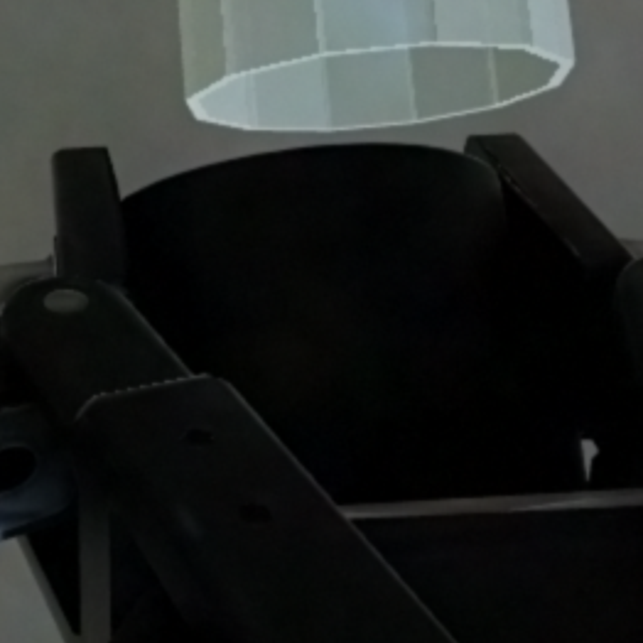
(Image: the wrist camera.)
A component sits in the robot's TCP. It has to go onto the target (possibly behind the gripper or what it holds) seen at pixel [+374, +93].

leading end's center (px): (295, 206)
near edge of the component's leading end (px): (281, 146)
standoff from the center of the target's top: 10 mm
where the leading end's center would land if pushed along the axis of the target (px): (288, 125)
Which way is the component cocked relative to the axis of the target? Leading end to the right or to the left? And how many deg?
3.3 deg left
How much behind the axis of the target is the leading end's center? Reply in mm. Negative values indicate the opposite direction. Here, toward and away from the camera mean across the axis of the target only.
14
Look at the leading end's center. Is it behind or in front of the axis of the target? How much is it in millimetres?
14 mm behind
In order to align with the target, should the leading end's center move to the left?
no
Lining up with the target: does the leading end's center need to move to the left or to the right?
right
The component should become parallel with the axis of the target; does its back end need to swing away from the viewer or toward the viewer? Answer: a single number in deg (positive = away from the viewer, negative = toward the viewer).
7.6
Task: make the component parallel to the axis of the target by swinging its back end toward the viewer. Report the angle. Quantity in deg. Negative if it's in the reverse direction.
-7.6
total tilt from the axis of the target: 8.3 deg
